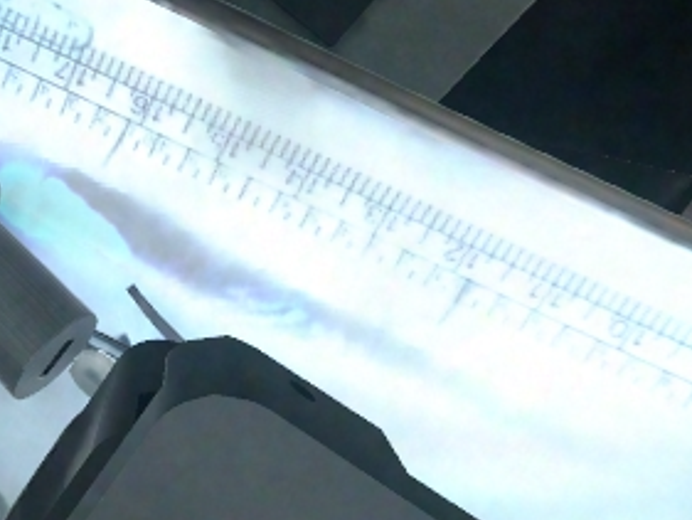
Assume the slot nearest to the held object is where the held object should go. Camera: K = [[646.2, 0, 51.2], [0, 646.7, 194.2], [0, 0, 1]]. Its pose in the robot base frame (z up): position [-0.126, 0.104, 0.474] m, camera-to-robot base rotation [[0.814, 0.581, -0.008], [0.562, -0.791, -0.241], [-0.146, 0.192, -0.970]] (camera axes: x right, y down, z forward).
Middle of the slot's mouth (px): (57, 357)
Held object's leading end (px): (77, 358)
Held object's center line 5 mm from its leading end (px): (92, 371)
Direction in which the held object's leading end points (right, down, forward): [-0.76, -0.56, 0.34]
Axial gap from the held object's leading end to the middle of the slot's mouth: 4 mm
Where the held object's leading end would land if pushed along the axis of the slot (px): (67, 347)
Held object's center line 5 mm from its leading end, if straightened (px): (91, 372)
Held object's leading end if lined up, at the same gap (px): (67, 368)

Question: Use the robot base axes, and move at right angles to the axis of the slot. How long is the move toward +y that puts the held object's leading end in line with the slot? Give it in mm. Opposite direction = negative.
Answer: -3

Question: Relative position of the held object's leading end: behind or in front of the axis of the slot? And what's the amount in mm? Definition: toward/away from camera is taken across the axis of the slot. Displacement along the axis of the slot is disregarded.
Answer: Can't tell exactly from this view: probably between 8 mm in front and 3 mm behind. I'd look again from closer, or from another side.

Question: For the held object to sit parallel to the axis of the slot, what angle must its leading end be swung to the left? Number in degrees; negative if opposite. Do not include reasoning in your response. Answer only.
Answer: -6

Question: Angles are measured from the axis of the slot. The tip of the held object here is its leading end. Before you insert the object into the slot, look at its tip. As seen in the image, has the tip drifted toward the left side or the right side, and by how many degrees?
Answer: The left side, 6 degrees

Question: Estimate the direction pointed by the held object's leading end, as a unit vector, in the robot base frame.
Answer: [-0.94, -0.07, -0.33]

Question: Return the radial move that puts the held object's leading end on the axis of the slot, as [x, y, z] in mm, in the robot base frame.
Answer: [-0.5, -3.4, 1.1]

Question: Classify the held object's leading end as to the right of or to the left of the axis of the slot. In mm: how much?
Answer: Right, 4 mm

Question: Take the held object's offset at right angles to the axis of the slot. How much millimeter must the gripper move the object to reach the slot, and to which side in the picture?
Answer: 4 mm to the left

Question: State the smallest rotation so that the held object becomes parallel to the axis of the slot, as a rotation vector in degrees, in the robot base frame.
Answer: [2, -7, -3]
